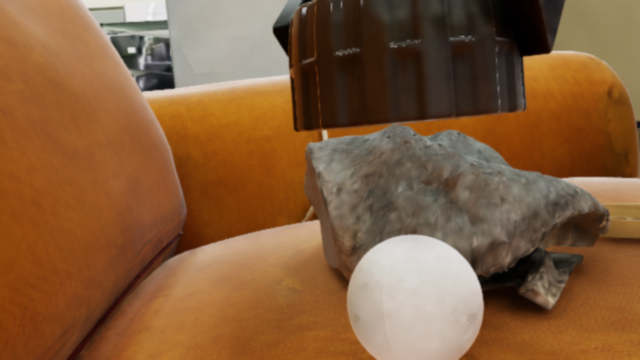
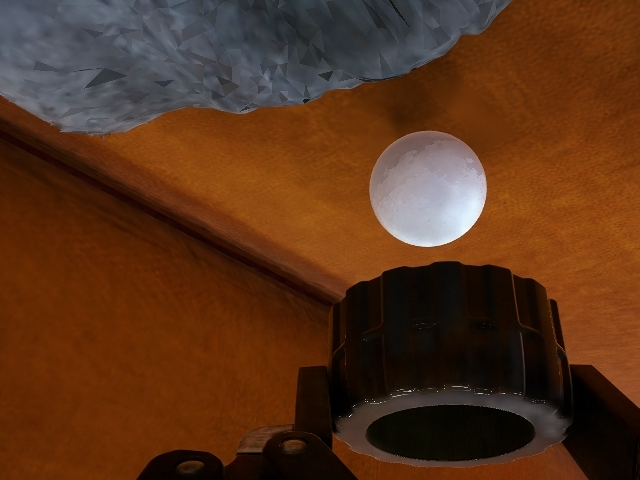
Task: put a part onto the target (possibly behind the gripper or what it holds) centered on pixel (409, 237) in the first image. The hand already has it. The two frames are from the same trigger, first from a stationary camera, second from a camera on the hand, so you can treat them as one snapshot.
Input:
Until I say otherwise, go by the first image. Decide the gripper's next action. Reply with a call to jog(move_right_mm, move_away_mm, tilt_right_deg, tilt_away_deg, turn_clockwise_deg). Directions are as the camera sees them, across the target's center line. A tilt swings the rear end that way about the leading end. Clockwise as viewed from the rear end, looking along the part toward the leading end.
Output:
jog(-1.2, -2.3, 0, -1, 0)
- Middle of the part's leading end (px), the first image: (406, 123)
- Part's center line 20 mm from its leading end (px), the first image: (400, 49)
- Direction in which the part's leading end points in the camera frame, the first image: [0.09, 0.99, 0.09]
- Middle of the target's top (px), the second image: (431, 234)
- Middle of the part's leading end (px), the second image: (439, 321)
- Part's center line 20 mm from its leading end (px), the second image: (445, 390)
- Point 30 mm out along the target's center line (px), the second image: (438, 321)
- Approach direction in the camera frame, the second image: [0.04, -0.81, 0.58]
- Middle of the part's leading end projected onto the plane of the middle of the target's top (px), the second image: (431, 229)
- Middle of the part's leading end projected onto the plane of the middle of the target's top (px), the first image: (413, 235)
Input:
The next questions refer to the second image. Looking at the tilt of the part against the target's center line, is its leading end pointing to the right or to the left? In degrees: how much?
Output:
0.5 degrees right
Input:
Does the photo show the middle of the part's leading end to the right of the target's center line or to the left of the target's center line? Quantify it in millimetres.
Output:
0 mm
